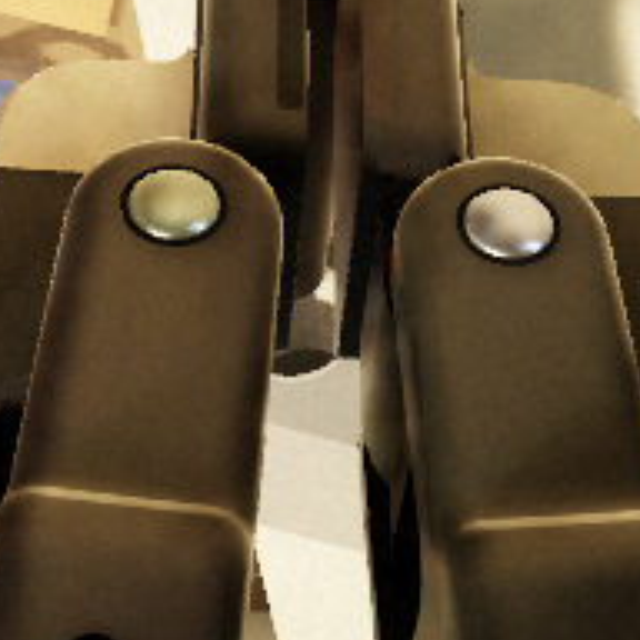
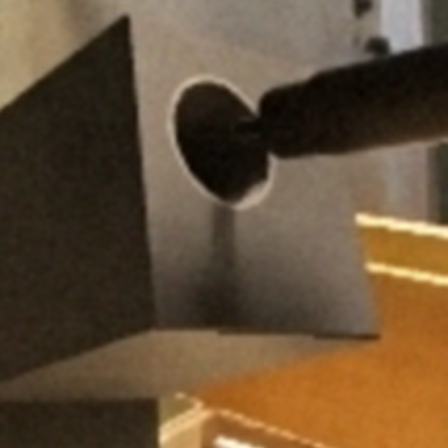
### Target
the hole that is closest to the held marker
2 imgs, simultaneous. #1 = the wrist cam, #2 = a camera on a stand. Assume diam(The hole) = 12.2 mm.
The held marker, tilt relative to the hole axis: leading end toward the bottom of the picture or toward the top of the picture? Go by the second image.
Up

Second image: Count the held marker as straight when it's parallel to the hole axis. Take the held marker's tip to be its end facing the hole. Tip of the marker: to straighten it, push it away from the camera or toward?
Toward

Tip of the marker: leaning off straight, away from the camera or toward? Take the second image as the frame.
Away

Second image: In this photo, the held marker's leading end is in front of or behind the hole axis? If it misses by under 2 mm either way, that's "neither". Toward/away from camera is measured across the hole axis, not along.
neither

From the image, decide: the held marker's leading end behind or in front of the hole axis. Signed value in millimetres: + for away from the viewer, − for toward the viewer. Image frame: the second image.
0.4

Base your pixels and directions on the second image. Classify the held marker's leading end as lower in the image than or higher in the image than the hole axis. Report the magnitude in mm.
0.2 mm higher
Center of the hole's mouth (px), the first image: [291, 318]
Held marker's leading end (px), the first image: [286, 314]
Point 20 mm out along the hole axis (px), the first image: [272, 225]
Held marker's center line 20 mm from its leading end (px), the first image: [298, 176]
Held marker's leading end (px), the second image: [237, 131]
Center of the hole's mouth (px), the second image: [223, 140]
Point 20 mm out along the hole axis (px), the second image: [388, 52]
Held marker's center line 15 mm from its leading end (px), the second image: [356, 108]
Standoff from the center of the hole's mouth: 1.7 mm
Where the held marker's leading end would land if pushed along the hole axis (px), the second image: [225, 137]
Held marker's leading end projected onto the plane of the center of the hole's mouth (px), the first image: [287, 321]

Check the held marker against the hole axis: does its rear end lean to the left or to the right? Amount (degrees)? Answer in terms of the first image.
10° right

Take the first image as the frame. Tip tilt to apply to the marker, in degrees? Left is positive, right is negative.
-10°
